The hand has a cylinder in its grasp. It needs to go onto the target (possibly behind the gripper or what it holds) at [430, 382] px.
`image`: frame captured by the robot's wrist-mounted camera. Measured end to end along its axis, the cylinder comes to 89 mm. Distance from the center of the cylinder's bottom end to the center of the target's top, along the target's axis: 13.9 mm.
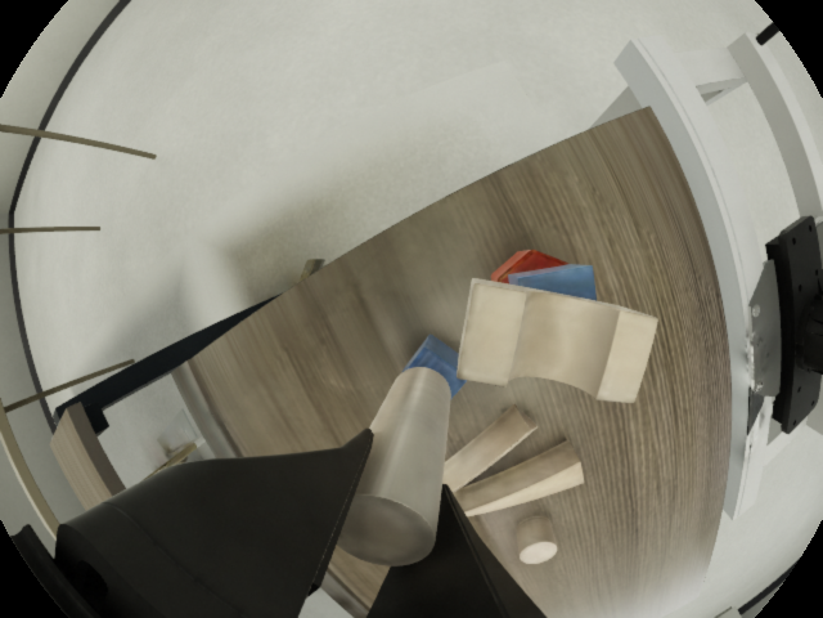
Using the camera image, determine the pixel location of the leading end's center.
(421, 394)

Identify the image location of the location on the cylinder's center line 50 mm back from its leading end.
(403, 452)

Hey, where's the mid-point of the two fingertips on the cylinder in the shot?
(399, 473)

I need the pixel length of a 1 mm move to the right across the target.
1.9

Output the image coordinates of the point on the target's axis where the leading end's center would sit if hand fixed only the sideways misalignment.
(427, 393)

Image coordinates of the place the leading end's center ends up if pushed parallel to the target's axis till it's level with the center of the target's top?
(424, 383)

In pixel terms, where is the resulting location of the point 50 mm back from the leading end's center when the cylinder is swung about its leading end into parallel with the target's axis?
(401, 451)

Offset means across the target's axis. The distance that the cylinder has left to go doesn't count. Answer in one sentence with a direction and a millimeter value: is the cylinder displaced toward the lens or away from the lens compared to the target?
It is displaced 2 mm away from the lens.

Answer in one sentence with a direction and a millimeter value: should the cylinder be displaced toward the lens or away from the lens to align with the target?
It should be displaced 2 mm toward the lens.

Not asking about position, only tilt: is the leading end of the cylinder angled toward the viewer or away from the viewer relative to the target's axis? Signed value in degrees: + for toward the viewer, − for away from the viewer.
0.3

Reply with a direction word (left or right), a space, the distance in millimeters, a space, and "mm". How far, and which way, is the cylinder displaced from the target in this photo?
left 3 mm

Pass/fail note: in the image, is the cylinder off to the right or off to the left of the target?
Off to the left
